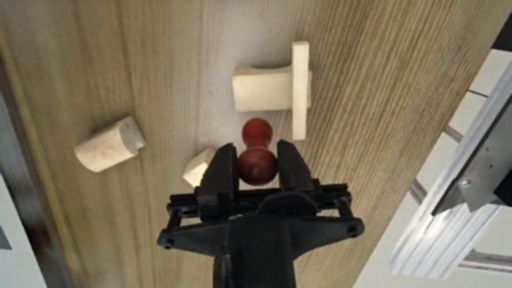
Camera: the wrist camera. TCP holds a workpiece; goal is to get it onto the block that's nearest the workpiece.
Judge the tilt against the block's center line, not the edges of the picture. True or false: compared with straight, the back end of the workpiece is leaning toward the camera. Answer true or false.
false
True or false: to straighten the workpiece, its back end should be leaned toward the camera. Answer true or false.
true
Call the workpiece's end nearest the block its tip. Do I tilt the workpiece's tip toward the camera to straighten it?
No.
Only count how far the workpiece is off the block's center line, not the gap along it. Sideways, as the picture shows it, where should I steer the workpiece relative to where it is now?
Further right
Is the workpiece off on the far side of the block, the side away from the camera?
Yes
